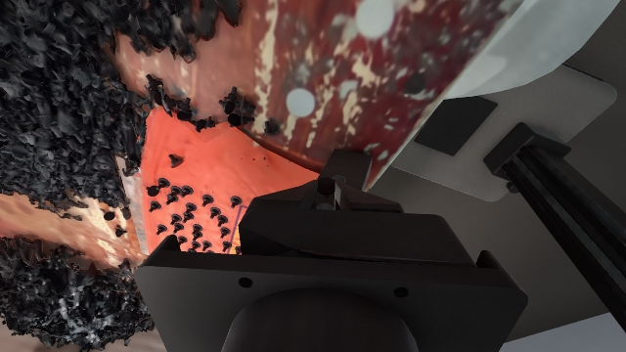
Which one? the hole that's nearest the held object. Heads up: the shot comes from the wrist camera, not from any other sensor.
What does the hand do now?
Tilt the held object's back end 12.2° farther from the camera, pivoting on its leading end. Shift the held object 0.0022 m farther from the camera. Then push it straight in.
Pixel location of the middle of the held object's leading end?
[325, 196]
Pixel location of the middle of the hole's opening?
[325, 209]
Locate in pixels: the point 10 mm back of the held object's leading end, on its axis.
[326, 188]
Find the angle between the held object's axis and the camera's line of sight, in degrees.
34.8
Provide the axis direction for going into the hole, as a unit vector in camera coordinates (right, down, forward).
[0.00, 0.78, 0.62]
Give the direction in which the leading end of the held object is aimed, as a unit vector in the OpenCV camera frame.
[0.02, 0.64, 0.77]
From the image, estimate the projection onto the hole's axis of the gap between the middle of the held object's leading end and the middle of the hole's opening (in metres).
0.0149
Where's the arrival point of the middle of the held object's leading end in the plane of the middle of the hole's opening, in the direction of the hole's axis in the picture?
[325, 211]
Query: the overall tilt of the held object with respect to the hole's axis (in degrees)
12.2
